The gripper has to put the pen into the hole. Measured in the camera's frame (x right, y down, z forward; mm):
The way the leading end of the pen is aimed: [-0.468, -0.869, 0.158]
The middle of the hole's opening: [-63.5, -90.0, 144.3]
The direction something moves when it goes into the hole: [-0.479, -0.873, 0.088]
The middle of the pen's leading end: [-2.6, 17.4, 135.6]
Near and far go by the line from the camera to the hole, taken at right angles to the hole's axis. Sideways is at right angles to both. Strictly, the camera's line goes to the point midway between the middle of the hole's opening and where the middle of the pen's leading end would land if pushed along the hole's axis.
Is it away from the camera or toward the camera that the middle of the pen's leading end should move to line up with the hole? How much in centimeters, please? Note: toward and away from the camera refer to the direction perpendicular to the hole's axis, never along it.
Toward, 0.20 cm
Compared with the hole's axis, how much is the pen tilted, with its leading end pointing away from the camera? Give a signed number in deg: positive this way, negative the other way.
4
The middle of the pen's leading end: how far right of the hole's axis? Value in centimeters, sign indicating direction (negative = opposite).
0.19
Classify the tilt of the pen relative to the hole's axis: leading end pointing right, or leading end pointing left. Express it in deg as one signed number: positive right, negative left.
1
